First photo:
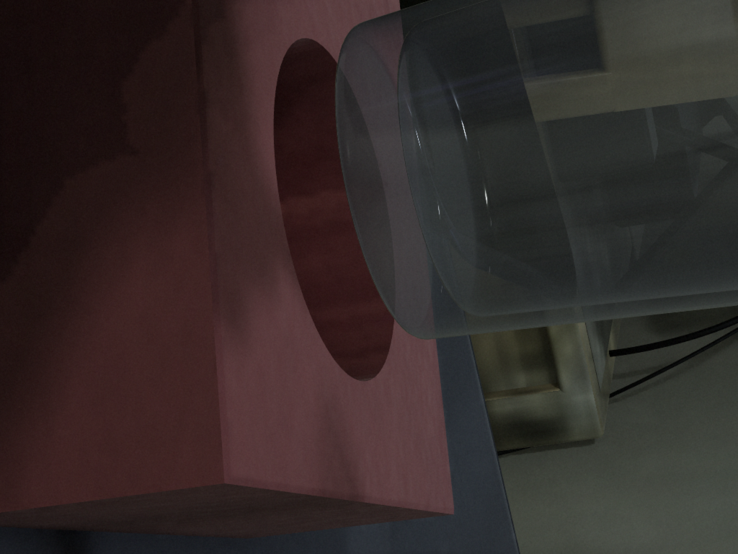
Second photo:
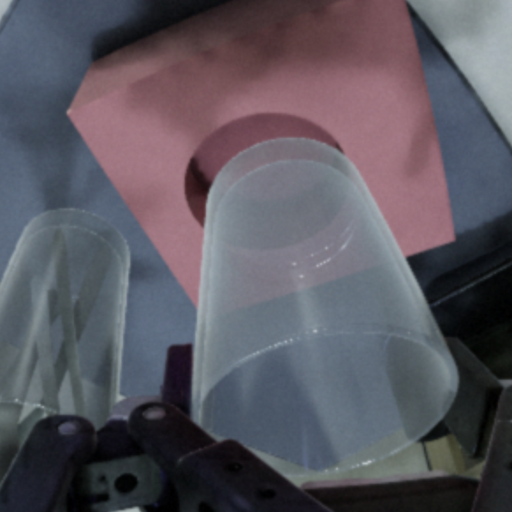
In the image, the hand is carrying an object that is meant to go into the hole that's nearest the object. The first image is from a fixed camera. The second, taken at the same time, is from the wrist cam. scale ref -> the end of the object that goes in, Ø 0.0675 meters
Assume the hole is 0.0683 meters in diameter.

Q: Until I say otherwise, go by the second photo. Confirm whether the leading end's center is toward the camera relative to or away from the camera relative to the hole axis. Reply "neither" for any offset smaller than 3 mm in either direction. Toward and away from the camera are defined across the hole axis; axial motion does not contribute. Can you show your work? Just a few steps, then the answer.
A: The second photo: leading end at (286, 205), hole at (267, 187)
The first photo: leading end at (388, 183), hole at (340, 209)
Let g be the gap along the axis, d the offset away from the second photo's camera, and s the offset to the right in the second photo
s ≈ 6.2 mm
In the second photo it looks 8.3 mm out along the axis: 0.58 g + 0.82 d - 0.02 s = 8.3
In the first photo it looks 10.3 mm out along the axis: 0.95 g + 0.26 d + 0.15 s = 10.3
Solving: g = 8.7 mm, d = 4.1 mm
Final answer: Away
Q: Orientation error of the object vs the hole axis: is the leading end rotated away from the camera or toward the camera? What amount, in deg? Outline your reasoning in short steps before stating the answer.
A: Leading end at (286, 205)
50 mm back along its center line: (304, 294)
If it were straight, that would be at (302, 295)
The difference has a component of 0.9 px toward the camera
At about 2.05 px/mm, that's 0.9 / 2.05 = 0.4 mm
Its back end leans asin(0.4 / 50) = 0° that way
Final answer: 0 degrees
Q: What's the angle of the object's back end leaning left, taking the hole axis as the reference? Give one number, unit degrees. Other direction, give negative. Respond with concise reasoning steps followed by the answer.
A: Leading end at (286, 205)
50 mm back along its center line: (304, 294)
If it were straight, that would be at (302, 295)
The difference has a component of 2.3 px right
At about 2.99 px/mm, that's 2.3 / 2.99 = 0.8 mm
Its back end leans asin(0.8 / 50) = 1° that way, so its leading end points left
Final answer: -1
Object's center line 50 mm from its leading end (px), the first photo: (636, 131)
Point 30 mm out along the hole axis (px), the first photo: (487, 181)
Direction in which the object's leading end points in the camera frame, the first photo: [-0.94, 0.18, 0.29]
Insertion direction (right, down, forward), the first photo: [-0.94, 0.16, 0.29]
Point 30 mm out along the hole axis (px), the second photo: (274, 233)
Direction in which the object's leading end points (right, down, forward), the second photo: [-0.02, -0.67, 0.74]
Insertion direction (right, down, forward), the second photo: [-0.01, -0.68, 0.73]
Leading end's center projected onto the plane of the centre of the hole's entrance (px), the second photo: (283, 192)
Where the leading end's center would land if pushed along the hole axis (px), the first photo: (347, 191)
